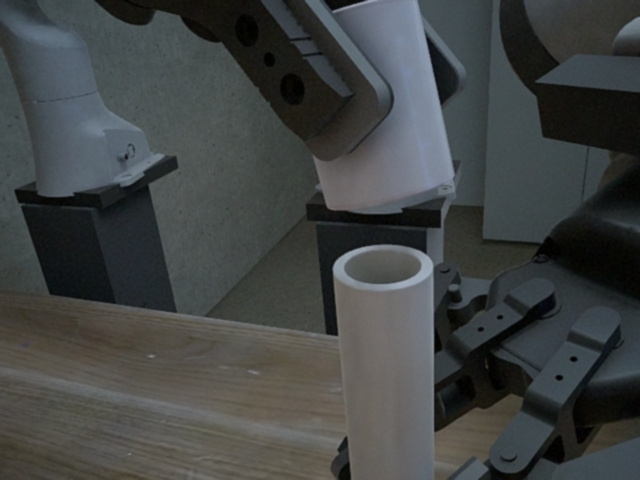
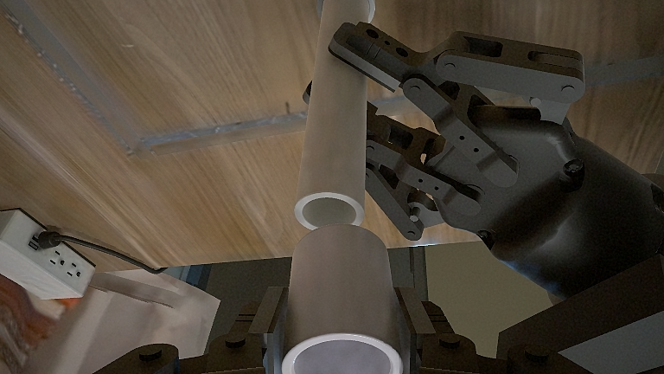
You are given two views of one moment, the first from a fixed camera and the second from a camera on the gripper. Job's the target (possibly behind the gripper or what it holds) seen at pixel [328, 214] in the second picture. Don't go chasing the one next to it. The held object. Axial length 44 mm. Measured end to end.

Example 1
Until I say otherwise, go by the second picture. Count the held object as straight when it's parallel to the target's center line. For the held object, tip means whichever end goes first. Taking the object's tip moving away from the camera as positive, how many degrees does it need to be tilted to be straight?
-15.4°

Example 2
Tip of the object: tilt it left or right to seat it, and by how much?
Right by 2.8°

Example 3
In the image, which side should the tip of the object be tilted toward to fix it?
Right

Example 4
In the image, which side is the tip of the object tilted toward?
Left

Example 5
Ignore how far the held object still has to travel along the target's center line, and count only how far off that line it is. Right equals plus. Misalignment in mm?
5.3 mm

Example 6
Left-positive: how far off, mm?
-5.3 mm
